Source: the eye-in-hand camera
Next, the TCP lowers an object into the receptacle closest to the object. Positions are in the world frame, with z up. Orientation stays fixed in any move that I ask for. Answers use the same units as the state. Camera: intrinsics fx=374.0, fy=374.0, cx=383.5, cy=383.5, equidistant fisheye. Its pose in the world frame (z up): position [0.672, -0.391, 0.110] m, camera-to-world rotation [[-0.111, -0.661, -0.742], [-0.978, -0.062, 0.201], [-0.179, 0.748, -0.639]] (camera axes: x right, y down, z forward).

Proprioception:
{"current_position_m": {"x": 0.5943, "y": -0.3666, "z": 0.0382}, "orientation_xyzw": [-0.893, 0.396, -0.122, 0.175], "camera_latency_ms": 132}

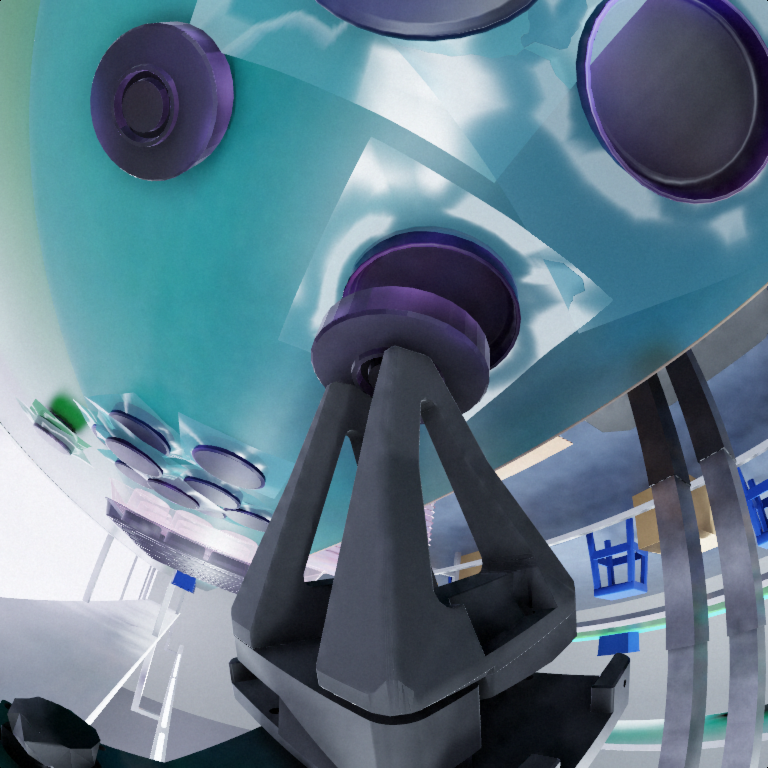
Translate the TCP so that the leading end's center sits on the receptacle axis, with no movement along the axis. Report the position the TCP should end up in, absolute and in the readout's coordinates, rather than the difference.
{"x": 0.5956, "y": -0.3739, "z": 0.0382}
